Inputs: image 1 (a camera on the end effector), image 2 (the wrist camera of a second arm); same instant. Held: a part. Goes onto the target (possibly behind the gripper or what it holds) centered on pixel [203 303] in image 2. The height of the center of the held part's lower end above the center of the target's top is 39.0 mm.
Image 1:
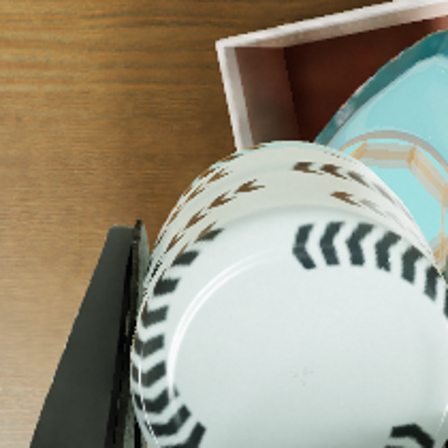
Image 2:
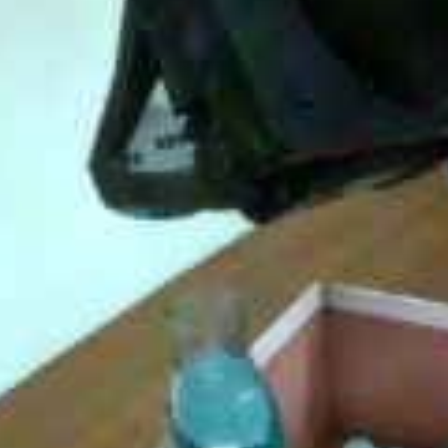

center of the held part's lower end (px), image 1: [287, 265]
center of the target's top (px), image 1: [377, 231]
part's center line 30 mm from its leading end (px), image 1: [299, 360]
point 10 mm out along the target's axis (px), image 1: [373, 244]
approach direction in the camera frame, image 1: [0.11, -0.07, 0.99]
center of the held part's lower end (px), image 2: [157, 203]
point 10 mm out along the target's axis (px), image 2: [199, 277]
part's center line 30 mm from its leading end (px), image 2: [161, 106]
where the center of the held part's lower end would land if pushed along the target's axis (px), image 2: [177, 313]
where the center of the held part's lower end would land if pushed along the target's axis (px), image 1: [325, 209]
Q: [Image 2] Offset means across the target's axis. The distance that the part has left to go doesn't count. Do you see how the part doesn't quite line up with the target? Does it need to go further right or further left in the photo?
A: It needs to go further right.
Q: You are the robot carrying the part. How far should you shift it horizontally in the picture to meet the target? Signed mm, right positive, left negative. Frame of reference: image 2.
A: +9.1 mm
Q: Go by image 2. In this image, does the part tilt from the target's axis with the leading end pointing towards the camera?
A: yes
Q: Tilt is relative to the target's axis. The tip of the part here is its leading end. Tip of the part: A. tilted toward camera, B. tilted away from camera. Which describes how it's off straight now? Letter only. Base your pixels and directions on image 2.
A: A
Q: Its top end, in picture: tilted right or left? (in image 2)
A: right
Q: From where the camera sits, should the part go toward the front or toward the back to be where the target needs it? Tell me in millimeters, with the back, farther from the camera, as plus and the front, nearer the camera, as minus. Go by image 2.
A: +2.9 mm
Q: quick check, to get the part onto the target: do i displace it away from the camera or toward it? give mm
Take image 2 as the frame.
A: away from the camera, 2.9 mm
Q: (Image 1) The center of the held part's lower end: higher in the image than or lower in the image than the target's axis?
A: higher
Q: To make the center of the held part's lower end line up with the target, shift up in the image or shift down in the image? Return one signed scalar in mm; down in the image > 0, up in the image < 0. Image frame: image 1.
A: +3.6
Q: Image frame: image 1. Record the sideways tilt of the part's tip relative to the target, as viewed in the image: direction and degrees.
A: Left, 11.7°
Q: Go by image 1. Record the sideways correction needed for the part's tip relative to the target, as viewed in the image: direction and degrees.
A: Right, 11.7°
